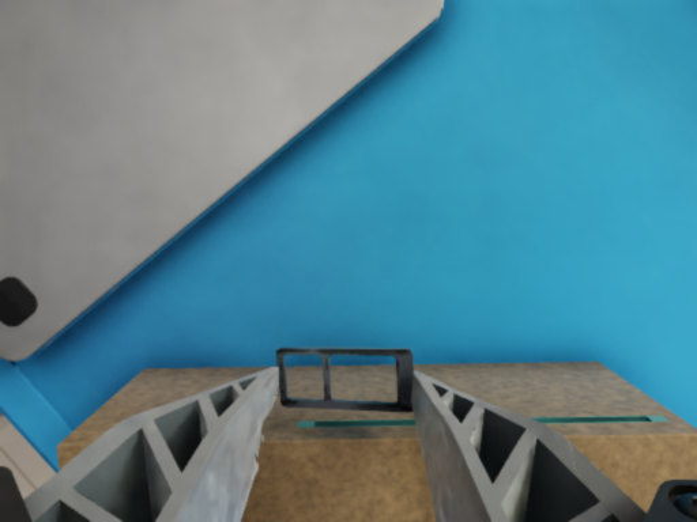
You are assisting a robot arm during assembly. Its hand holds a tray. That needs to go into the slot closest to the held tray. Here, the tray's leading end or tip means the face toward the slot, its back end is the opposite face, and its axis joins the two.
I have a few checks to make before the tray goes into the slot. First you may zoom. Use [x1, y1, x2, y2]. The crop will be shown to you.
[130, 122, 530, 522]
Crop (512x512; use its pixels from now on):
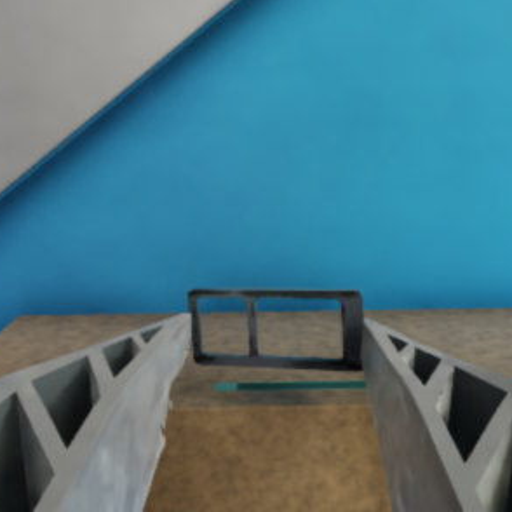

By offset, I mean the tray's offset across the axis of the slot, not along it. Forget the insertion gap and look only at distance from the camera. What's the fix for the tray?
Move it away from the camera.

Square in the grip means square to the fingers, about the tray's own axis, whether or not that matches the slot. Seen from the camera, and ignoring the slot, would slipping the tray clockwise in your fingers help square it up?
No

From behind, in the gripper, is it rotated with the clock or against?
with

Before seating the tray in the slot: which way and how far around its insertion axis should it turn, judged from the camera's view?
counterclockwise 8°

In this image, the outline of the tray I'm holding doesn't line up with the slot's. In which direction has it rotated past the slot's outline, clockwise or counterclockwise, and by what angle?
Clockwise, 8°.
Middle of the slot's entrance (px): (322, 385)
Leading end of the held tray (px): (278, 366)
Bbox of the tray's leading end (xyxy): [193, 361, 364, 372]
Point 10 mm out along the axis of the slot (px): (321, 334)
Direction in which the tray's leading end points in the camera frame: [0.01, 0.99, 0.12]
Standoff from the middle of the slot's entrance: 6.5 mm
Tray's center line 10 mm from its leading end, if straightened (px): (277, 312)
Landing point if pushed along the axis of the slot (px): (278, 401)
